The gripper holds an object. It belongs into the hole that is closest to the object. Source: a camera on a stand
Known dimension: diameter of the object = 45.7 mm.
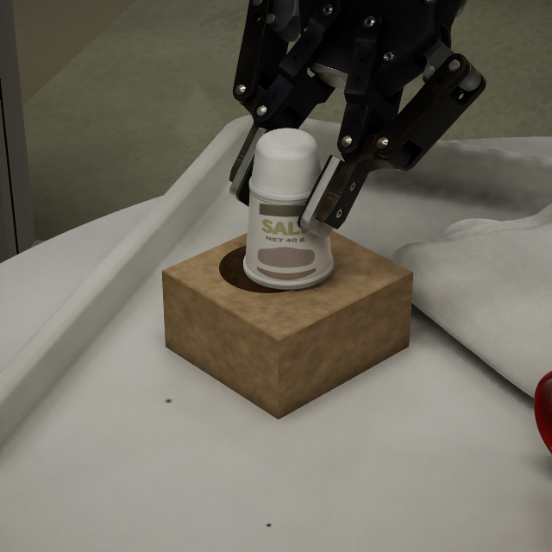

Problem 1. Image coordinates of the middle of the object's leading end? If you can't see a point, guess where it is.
[288, 265]
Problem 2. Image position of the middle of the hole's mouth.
[268, 267]
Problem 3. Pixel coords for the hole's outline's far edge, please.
[268, 242]
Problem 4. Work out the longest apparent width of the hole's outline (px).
99
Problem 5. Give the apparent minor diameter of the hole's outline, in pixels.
50
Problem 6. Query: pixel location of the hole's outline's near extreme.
[267, 293]
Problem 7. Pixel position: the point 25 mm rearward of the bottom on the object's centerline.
[287, 222]
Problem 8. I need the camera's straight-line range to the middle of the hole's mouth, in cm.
71.5 cm
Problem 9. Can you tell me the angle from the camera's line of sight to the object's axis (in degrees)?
58
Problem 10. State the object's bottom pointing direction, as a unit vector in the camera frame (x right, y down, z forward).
[0.02, 0.85, 0.53]
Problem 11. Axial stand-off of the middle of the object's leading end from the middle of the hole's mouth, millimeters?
1 mm
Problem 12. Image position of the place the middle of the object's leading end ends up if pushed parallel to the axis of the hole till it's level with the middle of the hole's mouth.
[288, 268]
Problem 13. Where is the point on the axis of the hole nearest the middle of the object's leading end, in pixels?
[268, 264]
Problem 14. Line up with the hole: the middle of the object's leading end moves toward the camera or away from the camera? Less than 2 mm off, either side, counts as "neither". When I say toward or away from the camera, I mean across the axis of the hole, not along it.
neither
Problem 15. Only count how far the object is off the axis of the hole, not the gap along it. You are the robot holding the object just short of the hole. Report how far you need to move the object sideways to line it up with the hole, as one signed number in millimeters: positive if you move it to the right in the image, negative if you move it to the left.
-10 mm
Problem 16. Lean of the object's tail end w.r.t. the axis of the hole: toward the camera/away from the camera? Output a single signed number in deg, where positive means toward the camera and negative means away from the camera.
1
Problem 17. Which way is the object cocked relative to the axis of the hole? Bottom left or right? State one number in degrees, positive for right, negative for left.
1
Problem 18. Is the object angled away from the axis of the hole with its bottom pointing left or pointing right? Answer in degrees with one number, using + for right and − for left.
1
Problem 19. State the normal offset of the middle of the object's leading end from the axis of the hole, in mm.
10
